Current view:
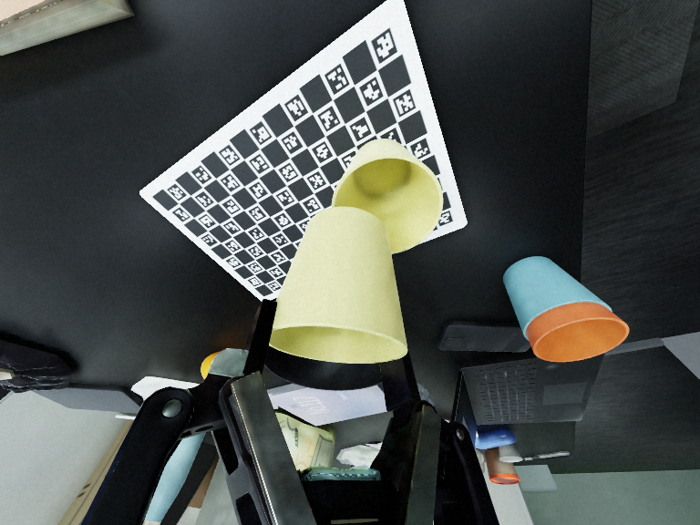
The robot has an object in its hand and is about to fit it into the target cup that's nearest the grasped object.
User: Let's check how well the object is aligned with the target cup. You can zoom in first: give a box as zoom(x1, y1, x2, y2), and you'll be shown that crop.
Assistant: zoom(210, 80, 500, 370)
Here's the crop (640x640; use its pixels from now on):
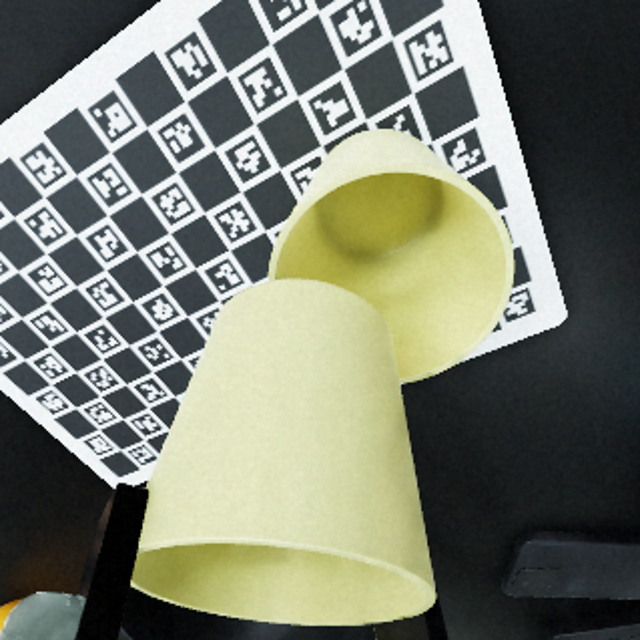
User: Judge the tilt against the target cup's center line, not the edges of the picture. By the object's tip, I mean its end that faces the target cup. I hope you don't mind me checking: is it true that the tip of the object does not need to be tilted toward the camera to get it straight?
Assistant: Yes
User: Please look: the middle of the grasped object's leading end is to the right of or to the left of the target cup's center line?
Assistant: left
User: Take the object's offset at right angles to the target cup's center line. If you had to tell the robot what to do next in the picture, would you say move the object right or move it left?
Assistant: I'd say move it right.
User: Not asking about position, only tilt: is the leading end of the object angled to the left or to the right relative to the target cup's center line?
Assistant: right
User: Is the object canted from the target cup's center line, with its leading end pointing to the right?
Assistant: yes
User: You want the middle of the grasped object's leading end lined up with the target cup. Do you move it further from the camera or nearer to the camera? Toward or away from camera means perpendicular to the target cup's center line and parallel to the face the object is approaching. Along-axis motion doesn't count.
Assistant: nearer
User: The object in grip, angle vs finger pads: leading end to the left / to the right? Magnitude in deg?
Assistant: 0°
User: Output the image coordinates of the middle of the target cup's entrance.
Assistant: [388, 290]
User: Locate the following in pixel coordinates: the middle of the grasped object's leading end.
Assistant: [303, 340]
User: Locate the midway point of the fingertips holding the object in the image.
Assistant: [275, 516]
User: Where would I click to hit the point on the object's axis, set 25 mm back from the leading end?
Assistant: [296, 404]
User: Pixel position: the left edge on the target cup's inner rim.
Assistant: [275, 292]
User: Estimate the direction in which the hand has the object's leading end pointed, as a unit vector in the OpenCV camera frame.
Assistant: [0.08, -0.84, 0.54]
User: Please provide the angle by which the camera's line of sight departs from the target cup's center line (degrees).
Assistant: 29
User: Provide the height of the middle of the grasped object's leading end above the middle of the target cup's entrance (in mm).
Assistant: 8.9
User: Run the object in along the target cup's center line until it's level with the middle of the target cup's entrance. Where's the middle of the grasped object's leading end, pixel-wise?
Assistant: [305, 325]
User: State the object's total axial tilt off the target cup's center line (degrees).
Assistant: 17
